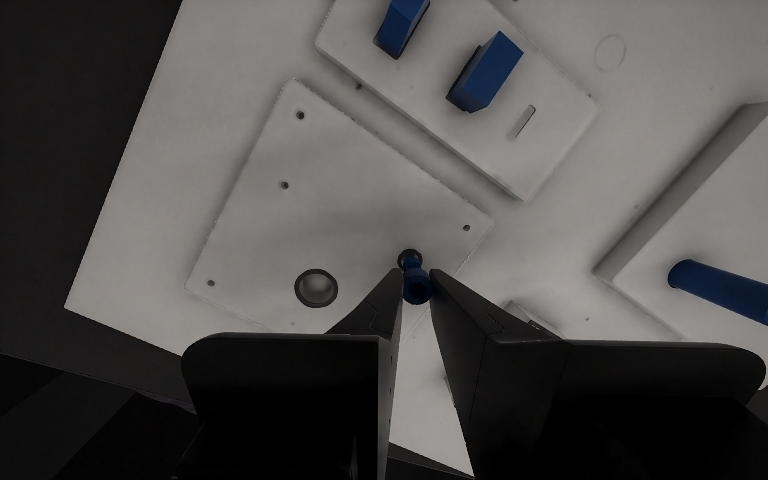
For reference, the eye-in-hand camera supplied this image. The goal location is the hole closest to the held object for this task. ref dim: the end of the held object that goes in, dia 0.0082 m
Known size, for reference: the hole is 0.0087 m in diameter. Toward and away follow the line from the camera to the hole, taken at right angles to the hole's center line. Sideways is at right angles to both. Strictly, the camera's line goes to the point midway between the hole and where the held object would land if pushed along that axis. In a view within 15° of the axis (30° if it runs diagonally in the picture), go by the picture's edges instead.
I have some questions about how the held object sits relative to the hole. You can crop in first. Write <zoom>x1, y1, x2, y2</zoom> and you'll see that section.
<zoom>360, 220, 460, 320</zoom>
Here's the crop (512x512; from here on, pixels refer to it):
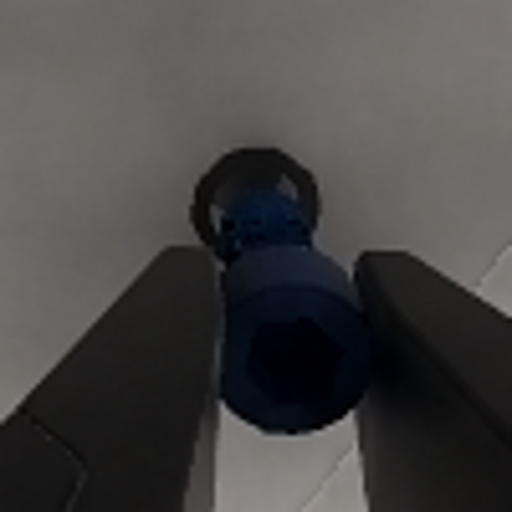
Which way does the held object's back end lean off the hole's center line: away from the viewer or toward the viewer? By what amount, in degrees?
toward, 3°
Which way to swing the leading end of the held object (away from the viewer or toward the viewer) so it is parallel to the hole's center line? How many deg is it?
toward, 3°
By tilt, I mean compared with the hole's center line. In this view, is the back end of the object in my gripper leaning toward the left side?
Yes
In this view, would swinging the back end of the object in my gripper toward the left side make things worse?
Yes
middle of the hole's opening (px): (256, 209)
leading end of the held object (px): (261, 225)
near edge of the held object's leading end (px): (245, 187)
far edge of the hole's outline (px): (272, 247)
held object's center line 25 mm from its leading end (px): (287, 340)
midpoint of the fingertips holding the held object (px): (264, 308)
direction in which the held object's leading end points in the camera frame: [0.02, -0.27, 0.96]
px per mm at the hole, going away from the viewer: 9.4
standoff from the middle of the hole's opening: 3.2 mm
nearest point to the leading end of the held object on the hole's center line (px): (261, 221)
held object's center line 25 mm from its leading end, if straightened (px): (315, 348)
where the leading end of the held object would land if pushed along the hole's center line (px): (256, 212)
